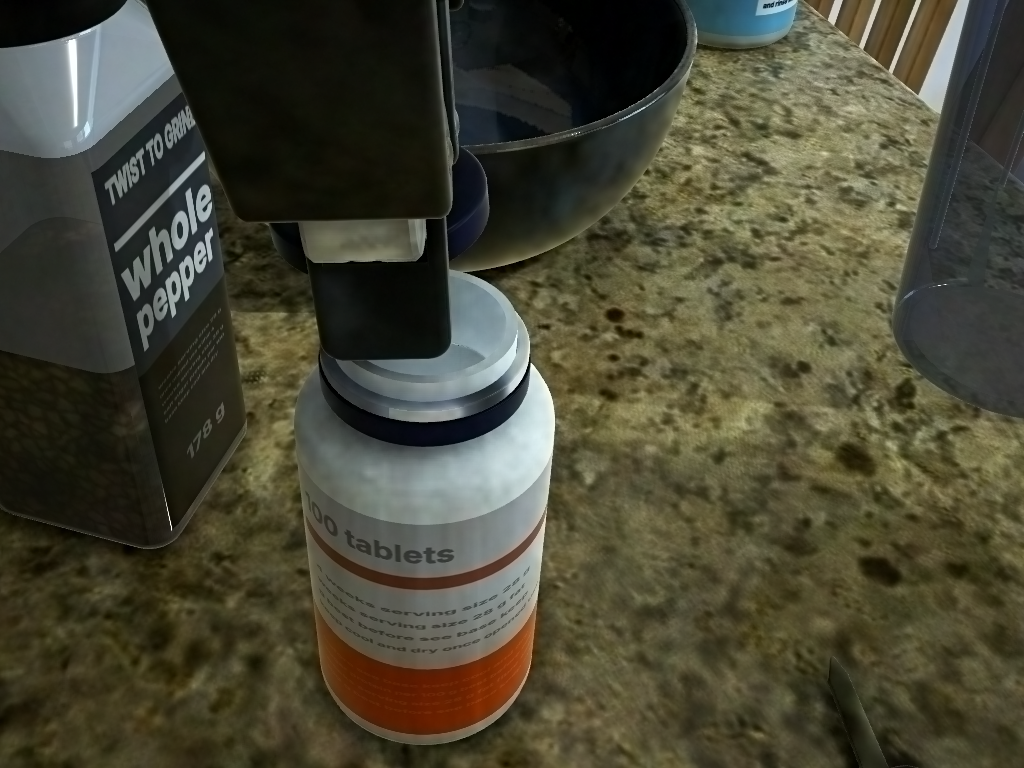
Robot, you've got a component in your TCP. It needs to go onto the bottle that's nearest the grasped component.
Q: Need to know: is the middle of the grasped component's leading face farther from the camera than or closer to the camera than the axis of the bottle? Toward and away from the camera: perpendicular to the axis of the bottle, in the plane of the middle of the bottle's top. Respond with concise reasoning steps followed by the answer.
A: Lower end at (381, 217), bottle at (425, 321)
Gap along the axis ≈ 13.8 mm
Pushed straight on, it lands at (383, 280)
Its miss has a component of 41.5 px farther from the camera
Scale that way ≈ 3.35 px/mm
Offset = 41.5 / 3.35 = 12.4 mm
Answer: farther
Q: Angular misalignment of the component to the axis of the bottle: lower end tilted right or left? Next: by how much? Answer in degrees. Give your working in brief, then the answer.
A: Lower end at (381, 217)
10 mm back along its center line: (372, 169)
If it were straight, that would be at (379, 168)
The difference has a component of 6.9 px left
At about 5.89 px/mm, that's 6.9 / 5.89 = 1.2 mm
Its tail end leans asin(1.2 / 10) = 7° that way, so its lower end points right
Answer: right, 7 degrees
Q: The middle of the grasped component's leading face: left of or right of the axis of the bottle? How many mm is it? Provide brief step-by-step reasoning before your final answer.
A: Lower end at (381, 217), bottle at (425, 321)
Gap along the axis ≈ 13.8 mm
Pushed straight on, it lands at (383, 280)
Its miss has a component of 41.1 px left
Scale that way ≈ 5.53 px/mm
Offset = 41.1 / 5.53 = 7.4 mm
Answer: left, 7.4 mm
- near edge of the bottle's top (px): (427, 383)
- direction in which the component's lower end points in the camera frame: [0.07, 0.73, 0.68]
